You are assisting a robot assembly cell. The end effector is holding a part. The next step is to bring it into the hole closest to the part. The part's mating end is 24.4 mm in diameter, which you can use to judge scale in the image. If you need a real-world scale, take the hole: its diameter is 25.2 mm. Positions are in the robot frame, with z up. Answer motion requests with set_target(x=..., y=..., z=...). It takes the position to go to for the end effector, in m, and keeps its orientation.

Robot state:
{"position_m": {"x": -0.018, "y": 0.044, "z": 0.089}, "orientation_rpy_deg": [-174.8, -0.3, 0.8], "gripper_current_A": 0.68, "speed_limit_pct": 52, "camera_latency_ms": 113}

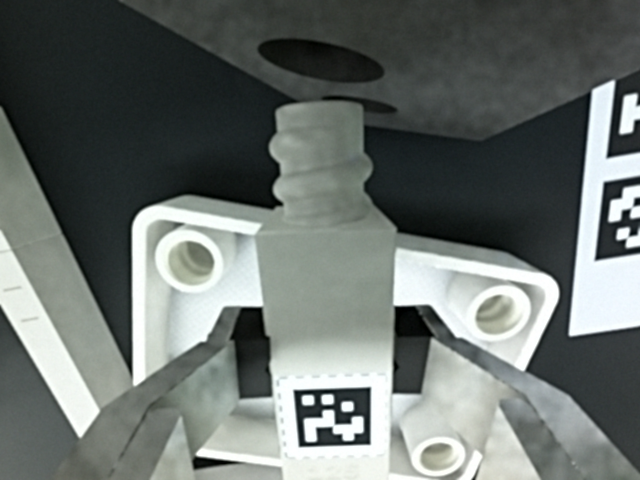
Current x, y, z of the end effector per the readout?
{"x": -0.018, "y": 0.044, "z": 0.089}
